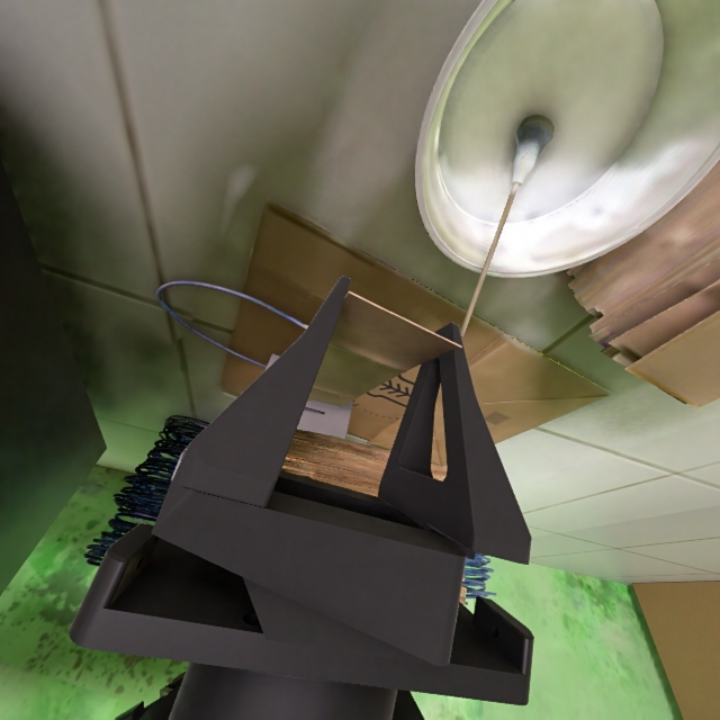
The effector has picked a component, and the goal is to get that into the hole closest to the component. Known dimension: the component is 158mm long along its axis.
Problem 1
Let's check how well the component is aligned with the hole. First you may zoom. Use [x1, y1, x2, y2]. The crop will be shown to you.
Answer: [200, 310, 400, 510]
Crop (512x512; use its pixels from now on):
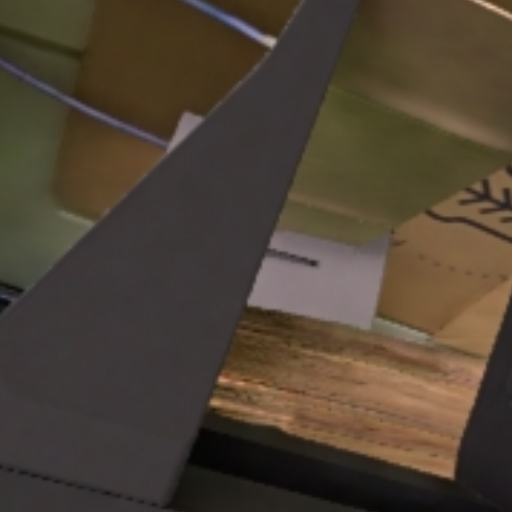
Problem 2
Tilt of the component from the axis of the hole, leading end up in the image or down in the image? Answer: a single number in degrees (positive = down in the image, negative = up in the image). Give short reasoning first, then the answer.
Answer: Leading end at (293, 231)
50 mm back along its center line: (332, 197)
If it were straight, that would be at (333, 228)
The difference has a component of 31.0 px up in the image
At about 3.87 px/mm, that's 31.0 / 3.87 = 8.0 mm
Its back end leans asin(8.0 / 50) = 9° that way, so its leading end points down in the image
So: 9
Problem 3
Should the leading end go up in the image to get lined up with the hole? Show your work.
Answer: Leading end at (293, 231), hole at (251, 247)
Gap along the axis ≈ 5.6 mm
Pushed straight in, it lands at (289, 231)
Its miss has a component of 15.2 px up in the image
Scale that way ≈ 3.13 px/mm
Offset = 15.2 / 3.13 = 4.9 mm
So: no
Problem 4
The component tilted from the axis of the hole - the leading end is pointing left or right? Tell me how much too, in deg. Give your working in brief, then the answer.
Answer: Leading end at (293, 231)
50 mm back along its center line: (332, 197)
If it were straight, that would be at (333, 228)
The difference has a component of 1.4 px left
At about 3.71 px/mm, that's 1.4 / 3.71 = 0.4 mm
Its back end leans asin(0.4 / 50) = 0° that way
So: 0°
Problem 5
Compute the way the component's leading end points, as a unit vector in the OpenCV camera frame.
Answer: [-0.34, 0.30, 0.89]
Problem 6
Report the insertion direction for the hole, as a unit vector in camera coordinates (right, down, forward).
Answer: [-0.35, 0.15, 0.93]
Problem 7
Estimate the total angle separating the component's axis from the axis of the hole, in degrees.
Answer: 9°
